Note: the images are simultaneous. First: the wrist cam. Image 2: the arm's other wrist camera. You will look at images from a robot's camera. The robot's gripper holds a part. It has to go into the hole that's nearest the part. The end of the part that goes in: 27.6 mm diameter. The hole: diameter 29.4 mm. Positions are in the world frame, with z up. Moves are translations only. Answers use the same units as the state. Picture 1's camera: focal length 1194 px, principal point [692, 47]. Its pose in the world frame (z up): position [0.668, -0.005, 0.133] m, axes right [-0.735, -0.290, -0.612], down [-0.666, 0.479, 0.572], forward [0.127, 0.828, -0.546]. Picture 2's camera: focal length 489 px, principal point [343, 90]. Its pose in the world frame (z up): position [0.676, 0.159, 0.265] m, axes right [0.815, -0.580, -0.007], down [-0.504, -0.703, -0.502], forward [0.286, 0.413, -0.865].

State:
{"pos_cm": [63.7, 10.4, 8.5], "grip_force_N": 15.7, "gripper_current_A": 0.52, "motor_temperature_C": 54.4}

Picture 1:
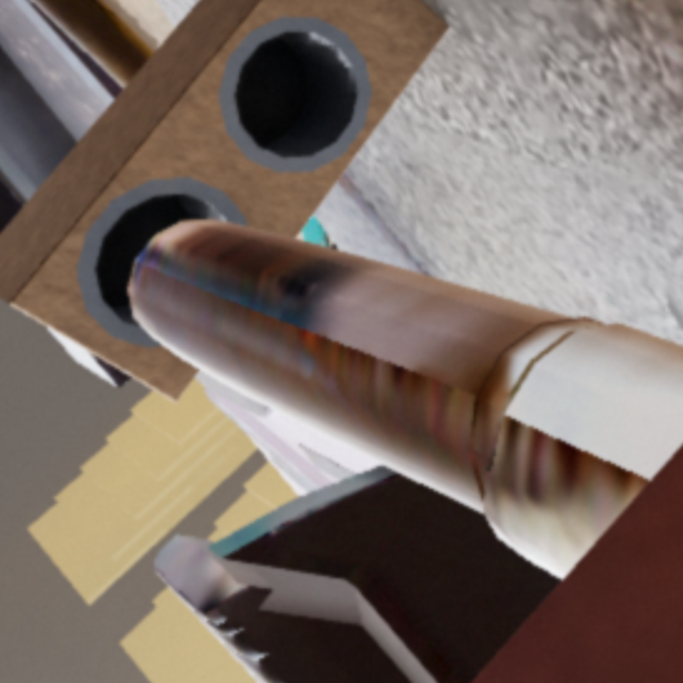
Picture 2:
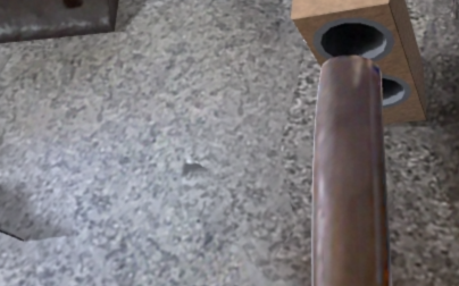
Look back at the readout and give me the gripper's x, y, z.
[63.7, 10.4, 8.5]
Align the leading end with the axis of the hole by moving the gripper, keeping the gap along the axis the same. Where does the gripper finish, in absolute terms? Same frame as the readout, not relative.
[63.8, 10.3, 8.4]
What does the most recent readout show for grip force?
15.7 N
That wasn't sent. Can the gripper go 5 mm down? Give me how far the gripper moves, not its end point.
[0.0, 0.0, -0.5]
